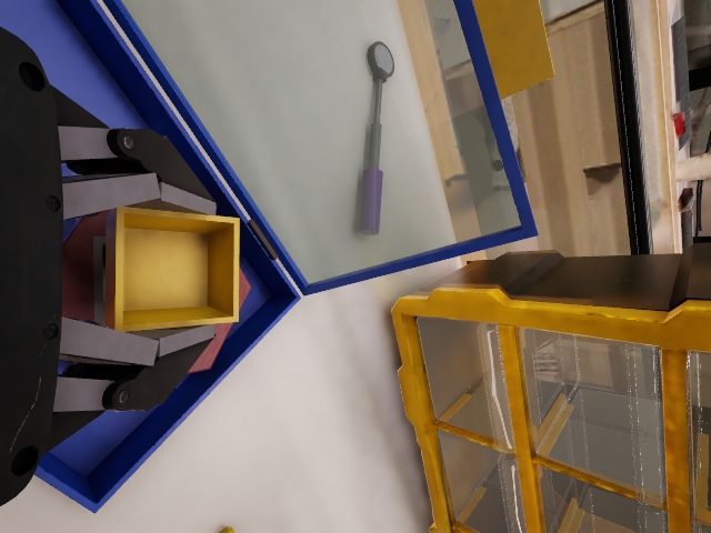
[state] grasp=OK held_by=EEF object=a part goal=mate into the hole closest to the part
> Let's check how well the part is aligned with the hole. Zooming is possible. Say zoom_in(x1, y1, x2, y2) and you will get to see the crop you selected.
zoom_in(20, 140, 280, 400)
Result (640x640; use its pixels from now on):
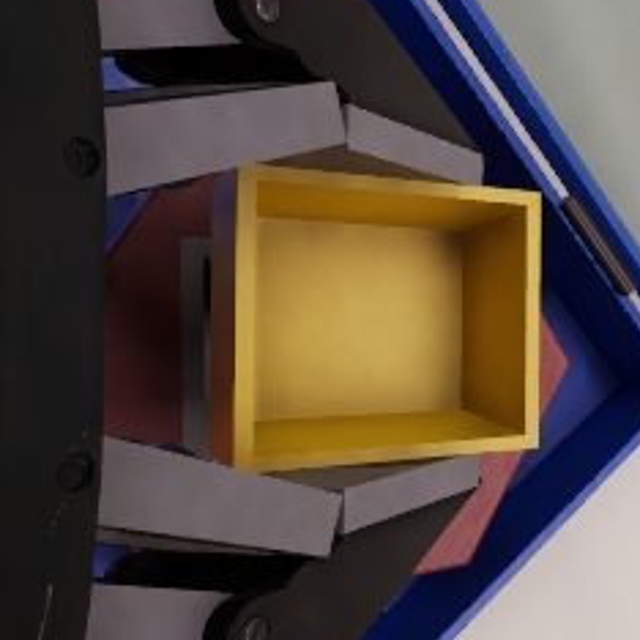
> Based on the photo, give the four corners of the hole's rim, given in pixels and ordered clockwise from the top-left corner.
(203, 255), (457, 263), (460, 474), (206, 508)
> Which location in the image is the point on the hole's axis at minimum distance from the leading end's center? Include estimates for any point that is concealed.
(384, 380)
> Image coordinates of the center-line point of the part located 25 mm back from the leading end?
(397, 319)
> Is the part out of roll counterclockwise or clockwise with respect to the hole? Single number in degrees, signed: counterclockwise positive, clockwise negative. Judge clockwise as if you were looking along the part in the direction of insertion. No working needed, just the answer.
-1
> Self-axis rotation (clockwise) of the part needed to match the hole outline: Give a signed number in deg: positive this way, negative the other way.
-1
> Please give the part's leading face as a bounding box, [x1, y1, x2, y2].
[208, 183, 485, 454]
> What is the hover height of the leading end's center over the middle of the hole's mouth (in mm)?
25 mm
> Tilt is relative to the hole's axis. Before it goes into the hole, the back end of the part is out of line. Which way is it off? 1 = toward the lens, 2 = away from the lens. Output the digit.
1
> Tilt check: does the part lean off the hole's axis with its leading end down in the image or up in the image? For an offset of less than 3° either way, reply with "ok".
ok
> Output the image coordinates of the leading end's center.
(359, 319)
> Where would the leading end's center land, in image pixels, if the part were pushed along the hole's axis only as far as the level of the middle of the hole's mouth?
(320, 320)
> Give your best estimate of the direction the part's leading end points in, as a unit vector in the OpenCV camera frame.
[-0.65, 0.01, 0.76]
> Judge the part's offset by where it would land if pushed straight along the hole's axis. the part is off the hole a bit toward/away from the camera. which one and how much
toward, 5 mm
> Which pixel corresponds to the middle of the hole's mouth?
(343, 374)
